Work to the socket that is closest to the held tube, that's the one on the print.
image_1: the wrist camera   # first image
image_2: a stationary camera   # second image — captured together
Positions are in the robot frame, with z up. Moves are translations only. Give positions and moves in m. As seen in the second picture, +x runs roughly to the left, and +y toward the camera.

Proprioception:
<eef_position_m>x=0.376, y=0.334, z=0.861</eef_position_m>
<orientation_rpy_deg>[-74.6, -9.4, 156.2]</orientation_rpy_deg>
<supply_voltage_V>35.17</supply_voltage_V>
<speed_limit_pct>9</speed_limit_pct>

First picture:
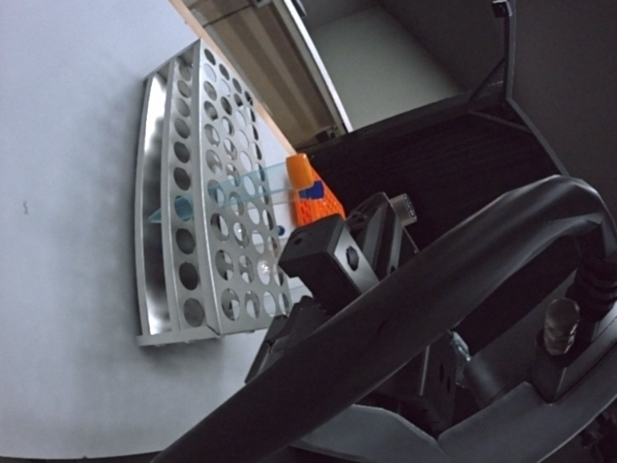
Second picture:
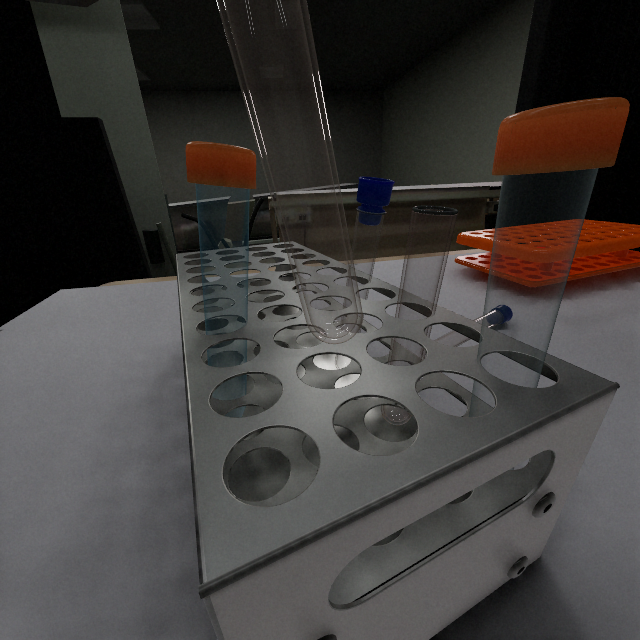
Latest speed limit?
9%
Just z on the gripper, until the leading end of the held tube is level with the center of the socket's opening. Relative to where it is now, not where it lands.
x=0.000, y=0.000, z=-0.009
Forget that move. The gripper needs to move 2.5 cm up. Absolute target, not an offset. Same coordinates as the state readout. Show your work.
Now at x=0.376, y=0.334, z=0.861
Move by x=0.000, y=0.000, z=0.025
x: 0.376 + 0.000 = 0.376
y: 0.334 + 0.000 = 0.334
z: 0.861 + 0.025 = 0.886
Final answer: x=0.376, y=0.334, z=0.886
